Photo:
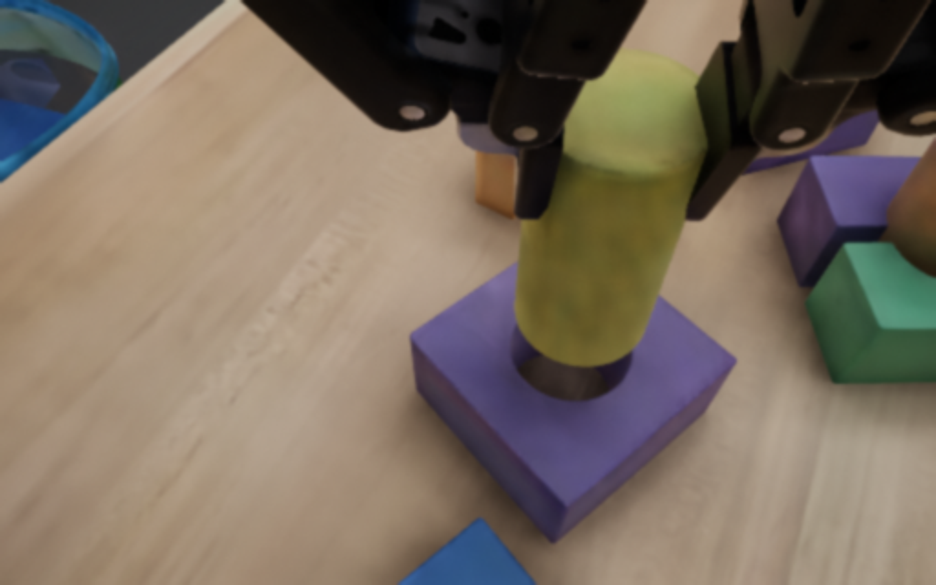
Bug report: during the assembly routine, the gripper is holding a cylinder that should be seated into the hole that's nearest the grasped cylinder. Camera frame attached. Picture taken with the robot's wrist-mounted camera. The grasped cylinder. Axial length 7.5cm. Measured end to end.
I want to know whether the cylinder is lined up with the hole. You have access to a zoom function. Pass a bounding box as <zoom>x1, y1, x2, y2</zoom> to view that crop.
<zoom>310, 0, 820, 510</zoom>
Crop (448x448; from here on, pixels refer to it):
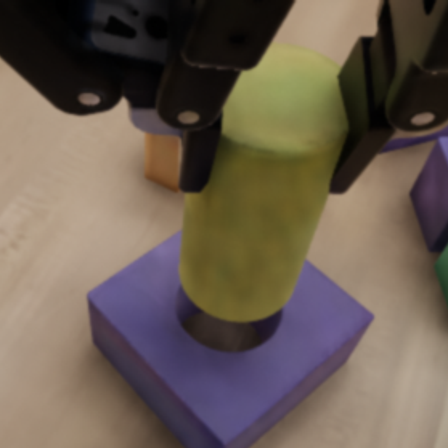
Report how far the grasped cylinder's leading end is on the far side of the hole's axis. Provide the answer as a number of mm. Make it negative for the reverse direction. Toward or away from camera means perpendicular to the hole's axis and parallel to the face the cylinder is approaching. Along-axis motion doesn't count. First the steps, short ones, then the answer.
Lower end at (236, 272), hole at (228, 304)
Gap along the axis ≈ 27.0 mm
Pushed straight in, it lands at (227, 313)
Its miss has a component of 9.2 px toward the camera
Scale that way ≈ 2.32 px/mm
Offset = 9.2 / 2.32 = 4.0 mm
Answer: -4.0
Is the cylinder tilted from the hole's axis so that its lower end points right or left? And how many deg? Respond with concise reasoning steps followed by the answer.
Lower end at (236, 272)
50 mm back along its center line: (260, 168)
If it were straight, that would be at (260, 165)
The difference has a component of 0.1 px left
At about 3.84 px/mm, that's 0.1 / 3.84 = 0.0 mm
Its top leans asin(0.0 / 50) = 0° that way
Answer: 0 degrees
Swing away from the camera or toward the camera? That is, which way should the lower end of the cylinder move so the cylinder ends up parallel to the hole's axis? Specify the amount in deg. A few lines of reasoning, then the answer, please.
Lower end at (236, 272)
50 mm back along its center line: (260, 168)
If it were straight, that would be at (260, 165)
The difference has a component of 2.9 px toward the camera
At about 2.72 px/mm, that's 2.9 / 2.72 = 1.1 mm
Its top leans asin(1.1 / 50) = 1° that way, so its lower end points away from the camera
Answer: toward, 1 degree
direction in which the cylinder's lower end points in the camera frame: [0.01, 0.57, 0.82]
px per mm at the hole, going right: 2.8
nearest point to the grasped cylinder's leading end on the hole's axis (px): (237, 262)
